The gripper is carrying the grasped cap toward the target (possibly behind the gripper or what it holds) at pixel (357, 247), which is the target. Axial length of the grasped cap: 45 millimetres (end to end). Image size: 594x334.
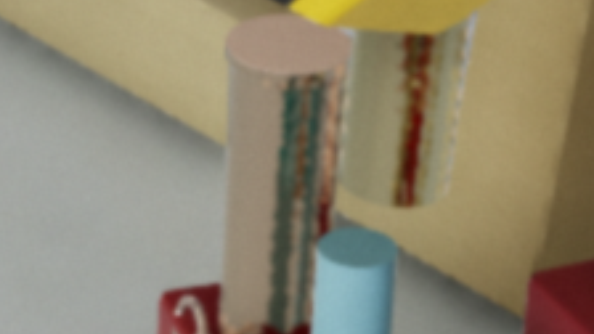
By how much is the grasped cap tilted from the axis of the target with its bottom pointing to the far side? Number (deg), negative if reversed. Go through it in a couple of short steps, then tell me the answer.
Bottom at x=393, y=181
10 mm back along its center line: x=402, y=103
If it were straight, that would be at x=399, y=104
The difference has a component of 1.5 px to the far side
At about 4.22 px/mm, that's 1.5 / 4.22 = 0.4 mm
Its top leans asin(0.4 / 10) = 2° that way, so its bottom points to the near side
So: -2

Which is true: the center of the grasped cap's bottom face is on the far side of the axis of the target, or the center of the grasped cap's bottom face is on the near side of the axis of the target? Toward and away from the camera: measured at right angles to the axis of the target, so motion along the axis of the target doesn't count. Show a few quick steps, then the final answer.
Bottom at x=393, y=181, target at x=357, y=247
Gap along the axis ≈ 10.5 mm
Pushed straight on, it lands at x=387, y=261
Its miss has a component of 12.2 px to the near side
Scale that way ≈ 4.37 px/mm
Offset = 12.2 / 4.37 = 2.8 mm
So: near side

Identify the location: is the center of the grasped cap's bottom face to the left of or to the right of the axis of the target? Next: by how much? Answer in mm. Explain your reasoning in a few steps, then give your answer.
Bottom at x=393, y=181, target at x=357, y=247
Gap along the axis ≈ 10.5 mm
Pushed straight on, it lands at x=387, y=261
Its miss has a component of 30.8 px right
Scale that way ≈ 8.74 px/mm
Offset = 30.8 / 8.74 = 3.5 mm
So: right, 3.5 mm

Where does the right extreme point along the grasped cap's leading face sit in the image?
x=448, y=187

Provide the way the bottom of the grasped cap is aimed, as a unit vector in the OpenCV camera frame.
[-0.11, 0.88, 0.47]

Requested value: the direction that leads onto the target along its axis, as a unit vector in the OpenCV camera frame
[-0.07, 0.86, 0.50]

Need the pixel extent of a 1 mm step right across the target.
8.7
